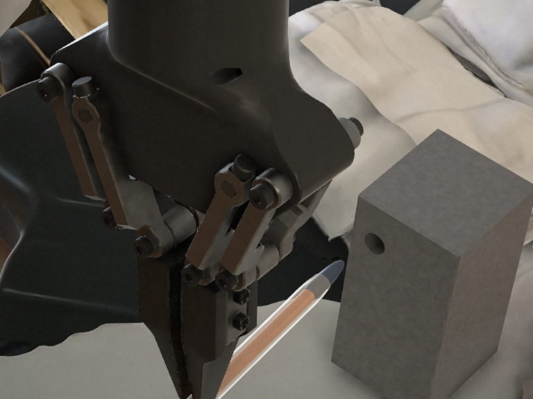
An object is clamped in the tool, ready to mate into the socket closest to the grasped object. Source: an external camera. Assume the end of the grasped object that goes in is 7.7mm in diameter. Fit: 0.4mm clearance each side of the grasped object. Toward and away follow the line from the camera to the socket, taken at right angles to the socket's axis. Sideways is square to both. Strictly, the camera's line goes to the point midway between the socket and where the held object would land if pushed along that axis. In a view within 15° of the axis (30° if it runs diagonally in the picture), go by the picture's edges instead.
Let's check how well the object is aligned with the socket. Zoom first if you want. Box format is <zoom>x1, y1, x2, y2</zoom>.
<zoom>290, 190, 430, 330</zoom>
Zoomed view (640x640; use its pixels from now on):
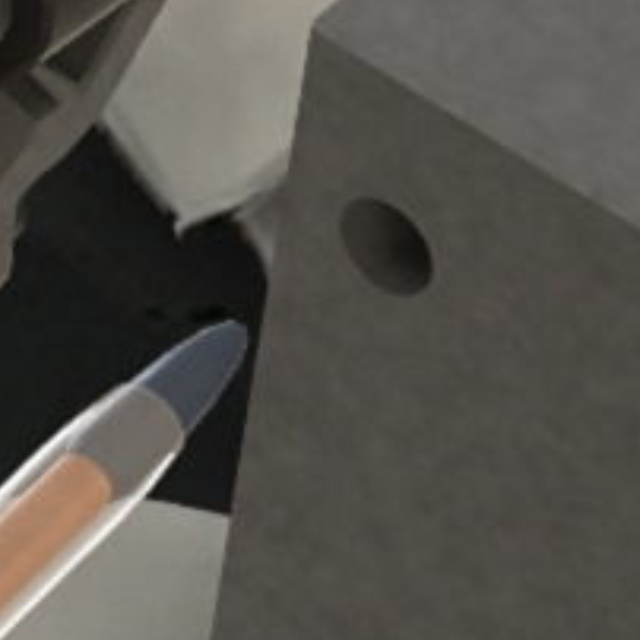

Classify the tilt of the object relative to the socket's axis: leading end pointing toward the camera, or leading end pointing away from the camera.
Toward

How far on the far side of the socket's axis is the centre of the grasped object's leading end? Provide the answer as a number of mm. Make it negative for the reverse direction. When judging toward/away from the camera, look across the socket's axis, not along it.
-2.7

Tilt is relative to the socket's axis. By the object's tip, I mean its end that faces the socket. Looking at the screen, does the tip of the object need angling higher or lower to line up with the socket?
Lower

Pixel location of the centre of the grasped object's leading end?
(241, 328)

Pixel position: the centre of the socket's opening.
(386, 247)

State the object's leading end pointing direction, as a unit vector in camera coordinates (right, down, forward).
[0.62, -0.57, 0.54]

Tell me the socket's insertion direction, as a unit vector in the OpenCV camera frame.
[0.63, -0.50, 0.60]

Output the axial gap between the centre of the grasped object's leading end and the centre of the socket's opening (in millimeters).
17.2 mm

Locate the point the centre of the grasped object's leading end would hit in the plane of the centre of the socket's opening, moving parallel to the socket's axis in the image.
(381, 207)
